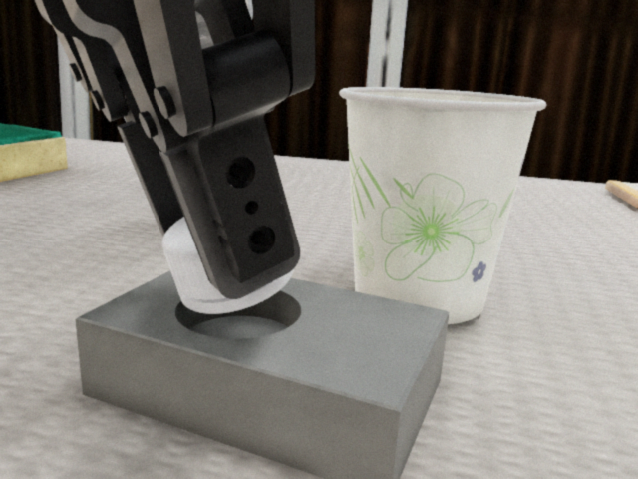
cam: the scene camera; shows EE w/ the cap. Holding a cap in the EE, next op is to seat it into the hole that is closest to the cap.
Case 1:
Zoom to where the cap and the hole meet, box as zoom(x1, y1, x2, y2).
zoom(80, 170, 320, 410)
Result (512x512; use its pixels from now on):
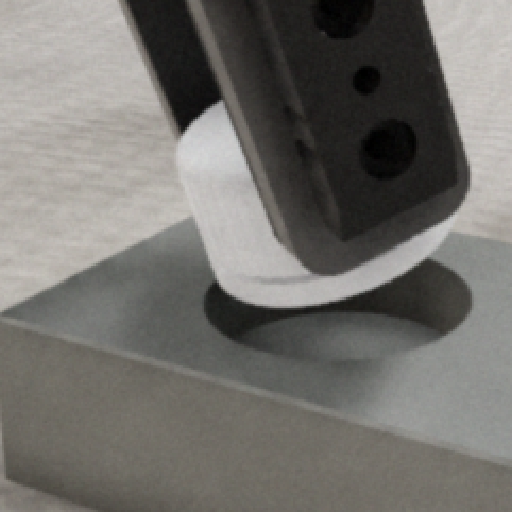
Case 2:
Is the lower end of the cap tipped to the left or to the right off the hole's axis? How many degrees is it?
Right, 16°
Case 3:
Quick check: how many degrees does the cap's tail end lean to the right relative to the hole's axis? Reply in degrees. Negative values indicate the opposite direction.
-16
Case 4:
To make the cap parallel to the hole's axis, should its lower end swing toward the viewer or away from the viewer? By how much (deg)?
Toward, 7°
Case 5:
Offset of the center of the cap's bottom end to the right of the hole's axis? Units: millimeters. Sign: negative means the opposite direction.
-0.4
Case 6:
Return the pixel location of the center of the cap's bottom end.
(336, 234)
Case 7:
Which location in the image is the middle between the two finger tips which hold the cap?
(302, 134)
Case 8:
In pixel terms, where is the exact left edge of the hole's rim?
(204, 298)
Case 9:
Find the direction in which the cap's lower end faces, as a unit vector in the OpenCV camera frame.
[0.20, 0.87, 0.45]
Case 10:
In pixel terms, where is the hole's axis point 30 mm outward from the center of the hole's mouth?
(340, 76)
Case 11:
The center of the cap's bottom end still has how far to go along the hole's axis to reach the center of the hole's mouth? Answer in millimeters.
8.8 mm
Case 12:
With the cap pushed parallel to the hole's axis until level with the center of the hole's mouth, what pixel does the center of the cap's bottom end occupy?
(336, 296)
